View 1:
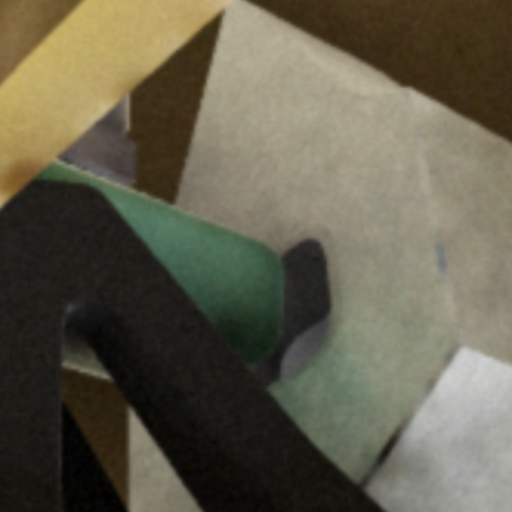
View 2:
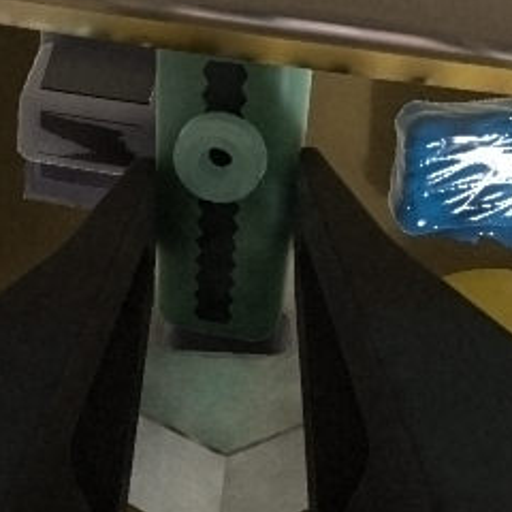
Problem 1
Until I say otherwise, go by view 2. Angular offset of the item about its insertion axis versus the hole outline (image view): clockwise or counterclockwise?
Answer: clockwise
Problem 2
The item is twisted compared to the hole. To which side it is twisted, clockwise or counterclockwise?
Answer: Clockwise
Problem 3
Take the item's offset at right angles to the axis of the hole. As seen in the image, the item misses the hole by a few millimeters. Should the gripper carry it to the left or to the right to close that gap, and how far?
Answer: To the right, 1.8 mm
